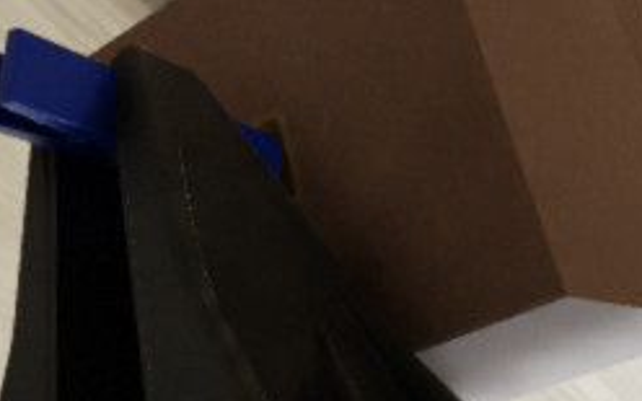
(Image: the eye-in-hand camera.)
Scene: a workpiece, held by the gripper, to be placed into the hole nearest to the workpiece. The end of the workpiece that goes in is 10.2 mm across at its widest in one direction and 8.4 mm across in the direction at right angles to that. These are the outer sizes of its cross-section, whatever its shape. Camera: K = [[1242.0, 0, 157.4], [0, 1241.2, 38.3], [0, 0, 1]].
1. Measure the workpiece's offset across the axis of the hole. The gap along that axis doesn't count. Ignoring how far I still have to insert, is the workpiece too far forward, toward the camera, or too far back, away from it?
It's too far forward.

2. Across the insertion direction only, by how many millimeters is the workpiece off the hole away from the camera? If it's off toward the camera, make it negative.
-6.5 mm

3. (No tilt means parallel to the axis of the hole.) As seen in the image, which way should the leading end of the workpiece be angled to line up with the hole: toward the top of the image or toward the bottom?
top

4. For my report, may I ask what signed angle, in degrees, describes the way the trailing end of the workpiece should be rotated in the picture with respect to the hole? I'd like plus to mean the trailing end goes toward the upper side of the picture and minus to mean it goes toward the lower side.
-5°

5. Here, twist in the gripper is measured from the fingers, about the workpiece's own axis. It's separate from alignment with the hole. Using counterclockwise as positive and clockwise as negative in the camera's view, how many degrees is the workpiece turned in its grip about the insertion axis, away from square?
-15°

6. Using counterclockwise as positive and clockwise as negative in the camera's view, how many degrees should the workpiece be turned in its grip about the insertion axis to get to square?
+15°

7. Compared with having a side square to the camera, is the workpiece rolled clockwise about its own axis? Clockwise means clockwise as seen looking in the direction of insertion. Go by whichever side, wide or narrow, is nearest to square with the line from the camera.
no

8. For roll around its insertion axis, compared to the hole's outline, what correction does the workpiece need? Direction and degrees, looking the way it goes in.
Counterclockwise 18°

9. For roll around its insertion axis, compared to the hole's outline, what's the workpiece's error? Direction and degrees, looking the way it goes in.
Clockwise 18°

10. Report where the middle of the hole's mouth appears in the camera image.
(247, 178)

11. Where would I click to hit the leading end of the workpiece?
(251, 172)

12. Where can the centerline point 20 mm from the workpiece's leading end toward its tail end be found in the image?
(144, 132)

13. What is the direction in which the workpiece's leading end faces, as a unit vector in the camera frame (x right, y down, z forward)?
[0.66, 0.30, 0.69]

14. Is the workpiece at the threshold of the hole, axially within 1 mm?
no

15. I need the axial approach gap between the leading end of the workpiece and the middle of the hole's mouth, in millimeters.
6.9

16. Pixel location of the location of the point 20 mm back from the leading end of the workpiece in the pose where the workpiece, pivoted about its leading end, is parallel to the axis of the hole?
(137, 148)

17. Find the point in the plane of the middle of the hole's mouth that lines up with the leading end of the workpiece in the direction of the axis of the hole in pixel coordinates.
(286, 180)

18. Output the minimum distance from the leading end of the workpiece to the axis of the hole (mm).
6.6
